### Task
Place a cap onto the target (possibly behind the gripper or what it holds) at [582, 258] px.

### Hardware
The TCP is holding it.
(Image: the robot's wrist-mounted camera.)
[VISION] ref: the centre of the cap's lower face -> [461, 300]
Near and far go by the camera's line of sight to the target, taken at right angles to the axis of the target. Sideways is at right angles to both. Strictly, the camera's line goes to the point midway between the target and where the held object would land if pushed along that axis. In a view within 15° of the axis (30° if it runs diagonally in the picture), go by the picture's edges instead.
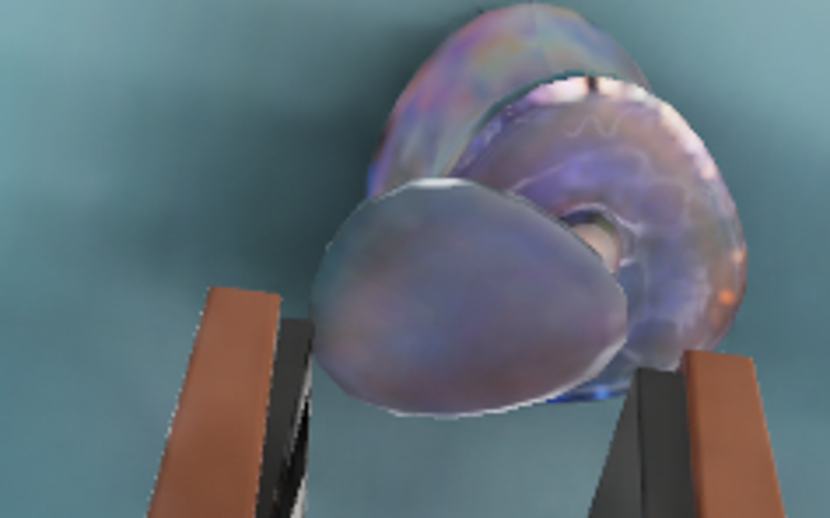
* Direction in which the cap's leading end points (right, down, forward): [-0.01, -0.70, 0.71]
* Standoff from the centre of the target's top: 6.1 mm
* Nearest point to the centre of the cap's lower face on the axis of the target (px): [603, 291]
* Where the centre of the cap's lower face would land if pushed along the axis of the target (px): [446, 266]

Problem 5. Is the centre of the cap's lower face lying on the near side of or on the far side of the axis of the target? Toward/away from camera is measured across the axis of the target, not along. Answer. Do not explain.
Near side

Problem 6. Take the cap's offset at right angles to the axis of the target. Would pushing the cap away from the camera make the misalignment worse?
No

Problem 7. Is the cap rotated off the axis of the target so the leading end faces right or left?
Right

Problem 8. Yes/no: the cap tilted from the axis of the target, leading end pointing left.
No

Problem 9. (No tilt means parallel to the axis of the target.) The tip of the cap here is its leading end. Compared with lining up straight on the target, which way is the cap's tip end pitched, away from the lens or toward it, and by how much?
Toward the lens, 16°

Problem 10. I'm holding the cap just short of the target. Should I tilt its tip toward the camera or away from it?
Away from the camera.
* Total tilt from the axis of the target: 25°
